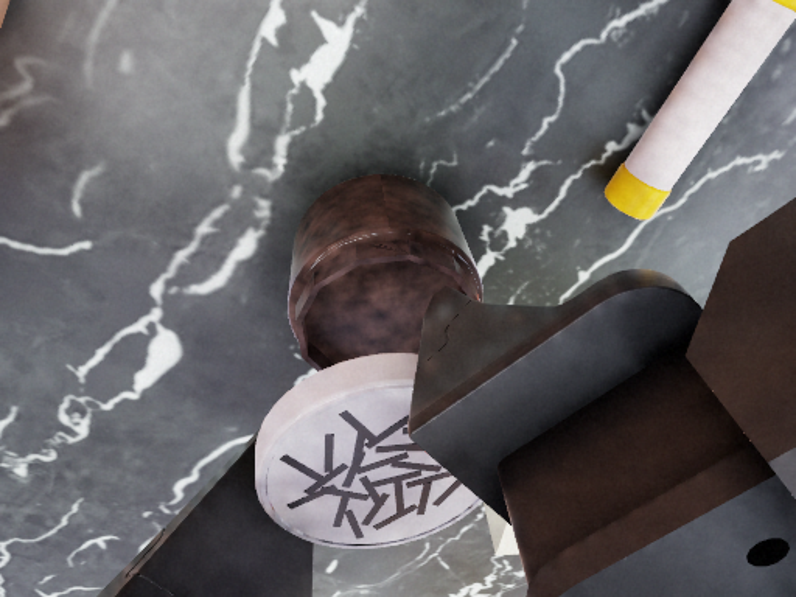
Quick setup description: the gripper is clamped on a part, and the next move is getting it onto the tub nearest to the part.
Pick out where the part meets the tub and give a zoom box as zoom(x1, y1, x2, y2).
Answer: zoom(140, 90, 590, 540)
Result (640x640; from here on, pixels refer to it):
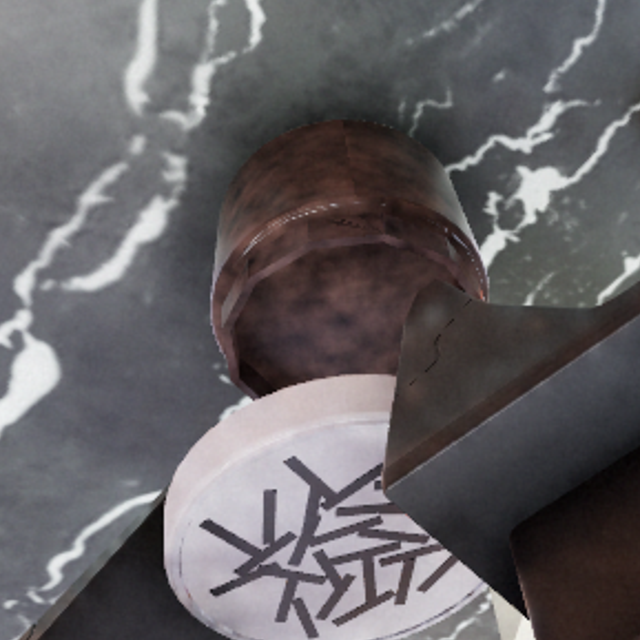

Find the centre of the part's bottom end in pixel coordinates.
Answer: [341, 502]

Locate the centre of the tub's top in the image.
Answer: [355, 343]

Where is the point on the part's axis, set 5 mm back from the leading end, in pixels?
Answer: [347, 531]

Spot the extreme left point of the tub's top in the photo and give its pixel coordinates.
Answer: [222, 359]

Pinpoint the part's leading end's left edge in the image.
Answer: [166, 533]

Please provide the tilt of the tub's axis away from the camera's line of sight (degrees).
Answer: 43°

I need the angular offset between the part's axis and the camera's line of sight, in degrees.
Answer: 50°

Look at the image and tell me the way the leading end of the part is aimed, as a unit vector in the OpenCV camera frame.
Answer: [-0.16, -0.60, 0.78]

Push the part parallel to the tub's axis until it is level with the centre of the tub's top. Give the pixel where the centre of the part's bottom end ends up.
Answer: [327, 365]

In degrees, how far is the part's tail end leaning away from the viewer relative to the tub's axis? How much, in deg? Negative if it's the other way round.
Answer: -2

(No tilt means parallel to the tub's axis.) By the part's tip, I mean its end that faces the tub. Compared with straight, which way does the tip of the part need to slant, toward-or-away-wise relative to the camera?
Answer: Toward the camera

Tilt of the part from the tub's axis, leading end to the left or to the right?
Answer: left

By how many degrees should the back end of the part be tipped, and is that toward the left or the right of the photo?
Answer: 4°, toward the left.

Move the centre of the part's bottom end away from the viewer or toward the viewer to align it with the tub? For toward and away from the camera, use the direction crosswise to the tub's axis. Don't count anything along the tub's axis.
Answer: toward

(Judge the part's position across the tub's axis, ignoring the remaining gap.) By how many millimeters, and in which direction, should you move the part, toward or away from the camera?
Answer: 4 mm toward the camera

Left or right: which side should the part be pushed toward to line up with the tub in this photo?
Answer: right
